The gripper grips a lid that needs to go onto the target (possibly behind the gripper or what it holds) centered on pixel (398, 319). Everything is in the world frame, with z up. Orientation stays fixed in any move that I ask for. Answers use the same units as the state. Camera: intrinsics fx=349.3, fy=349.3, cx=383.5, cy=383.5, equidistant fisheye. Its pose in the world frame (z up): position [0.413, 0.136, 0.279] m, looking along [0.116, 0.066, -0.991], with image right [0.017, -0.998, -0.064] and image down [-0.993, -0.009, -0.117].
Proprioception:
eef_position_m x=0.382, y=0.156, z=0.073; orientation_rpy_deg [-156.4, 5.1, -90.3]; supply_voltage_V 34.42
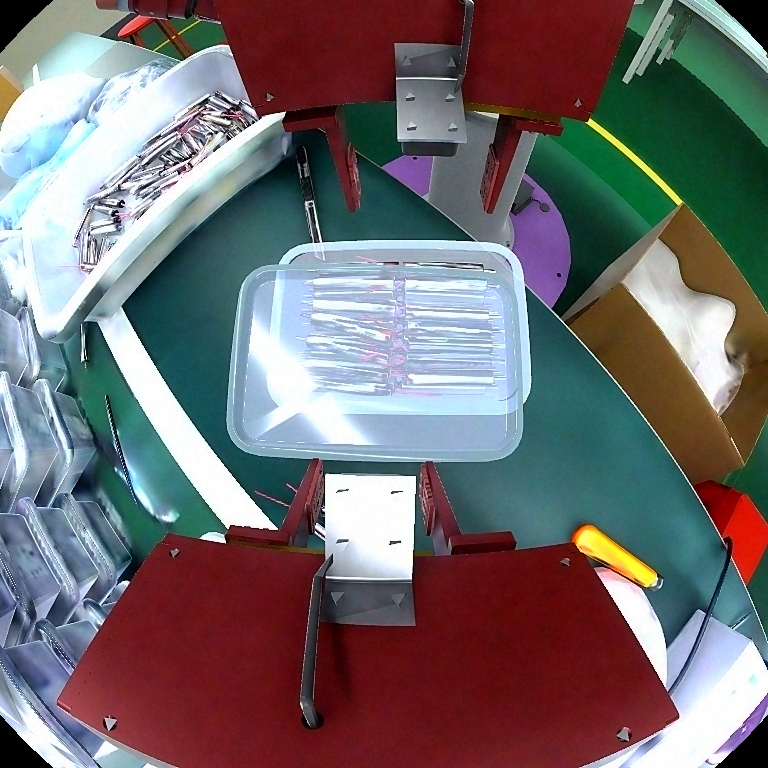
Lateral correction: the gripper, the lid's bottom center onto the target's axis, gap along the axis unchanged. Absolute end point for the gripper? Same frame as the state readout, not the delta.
x=0.412, y=0.144, z=0.073

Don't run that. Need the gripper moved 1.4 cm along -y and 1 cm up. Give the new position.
x=0.382, y=0.142, z=0.083
